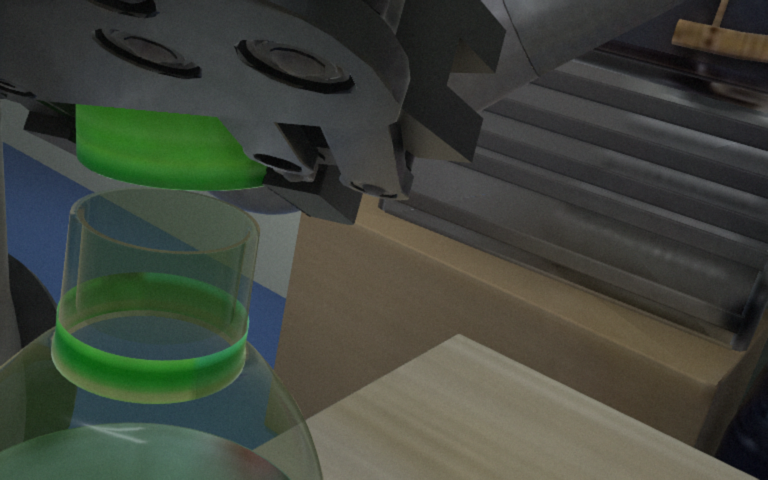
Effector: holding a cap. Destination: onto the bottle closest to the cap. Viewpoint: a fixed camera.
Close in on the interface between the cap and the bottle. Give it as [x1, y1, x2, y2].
[0, 0, 410, 410]
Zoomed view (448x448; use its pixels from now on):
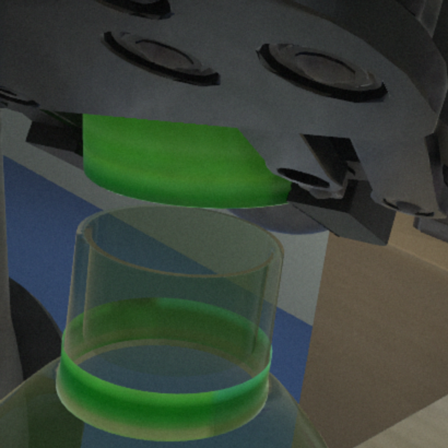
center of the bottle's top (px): (184, 238)
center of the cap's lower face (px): (211, 172)
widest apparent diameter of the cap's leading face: 248 px
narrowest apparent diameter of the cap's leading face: 65 px
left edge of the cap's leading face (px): (84, 166)
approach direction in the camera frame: [-0.20, 0.92, 0.35]
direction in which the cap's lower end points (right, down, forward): [-0.11, 0.93, 0.35]
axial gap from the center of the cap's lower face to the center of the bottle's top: 0.008 m
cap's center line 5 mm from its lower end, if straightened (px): (216, 134)
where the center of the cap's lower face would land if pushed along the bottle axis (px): (204, 228)
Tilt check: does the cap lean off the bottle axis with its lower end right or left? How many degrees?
right, 5°
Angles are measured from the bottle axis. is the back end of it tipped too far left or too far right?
left
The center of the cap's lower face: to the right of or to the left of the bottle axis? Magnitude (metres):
right, 0.002 m
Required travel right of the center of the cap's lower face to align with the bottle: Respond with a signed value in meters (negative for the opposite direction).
-0.002
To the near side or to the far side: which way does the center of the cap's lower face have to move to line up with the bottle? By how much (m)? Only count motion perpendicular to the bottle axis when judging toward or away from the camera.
near side, 0.004 m
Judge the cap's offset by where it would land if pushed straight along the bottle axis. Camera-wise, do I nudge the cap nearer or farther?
nearer
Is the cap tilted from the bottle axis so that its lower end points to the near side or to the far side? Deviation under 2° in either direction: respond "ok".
ok
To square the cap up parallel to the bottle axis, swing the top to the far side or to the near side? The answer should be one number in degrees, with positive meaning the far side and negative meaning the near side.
-1
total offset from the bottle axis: 0.005 m
